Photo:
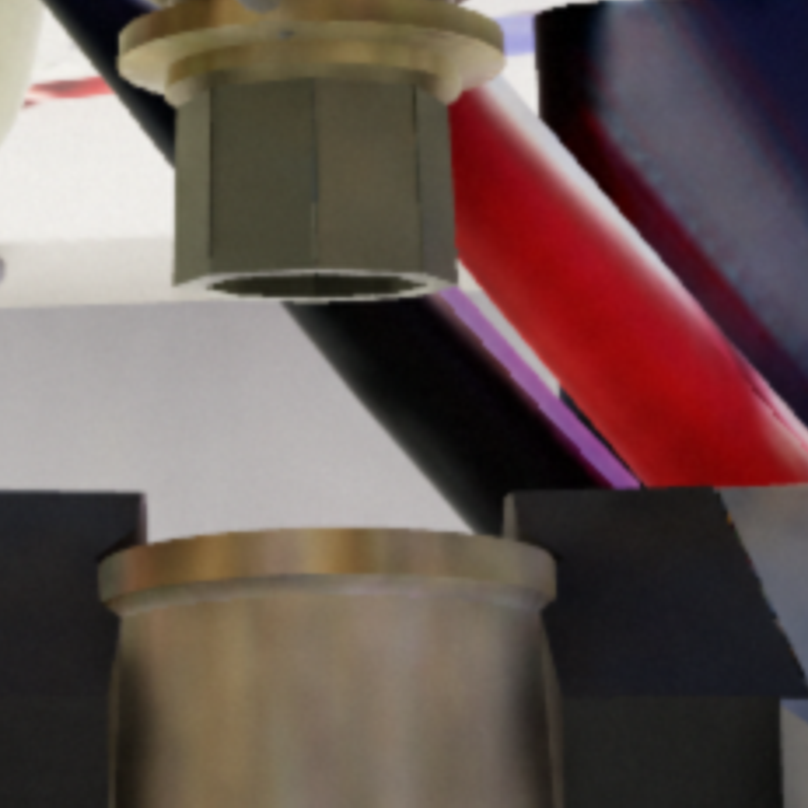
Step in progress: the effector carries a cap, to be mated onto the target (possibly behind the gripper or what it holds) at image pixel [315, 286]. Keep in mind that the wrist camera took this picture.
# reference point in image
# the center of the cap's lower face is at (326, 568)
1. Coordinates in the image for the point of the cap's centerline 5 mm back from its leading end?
(329, 713)
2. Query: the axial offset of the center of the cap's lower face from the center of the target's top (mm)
11 mm
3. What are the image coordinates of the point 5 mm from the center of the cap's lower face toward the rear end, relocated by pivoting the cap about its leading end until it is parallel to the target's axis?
(328, 713)
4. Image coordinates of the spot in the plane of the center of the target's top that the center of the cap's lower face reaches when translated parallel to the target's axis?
(320, 280)
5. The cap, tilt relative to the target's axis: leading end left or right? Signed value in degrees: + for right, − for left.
0
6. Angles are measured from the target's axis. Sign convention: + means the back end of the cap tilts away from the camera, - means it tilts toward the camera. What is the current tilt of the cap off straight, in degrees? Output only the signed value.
-9
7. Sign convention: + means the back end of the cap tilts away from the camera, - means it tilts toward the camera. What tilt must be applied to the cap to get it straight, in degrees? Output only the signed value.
+9
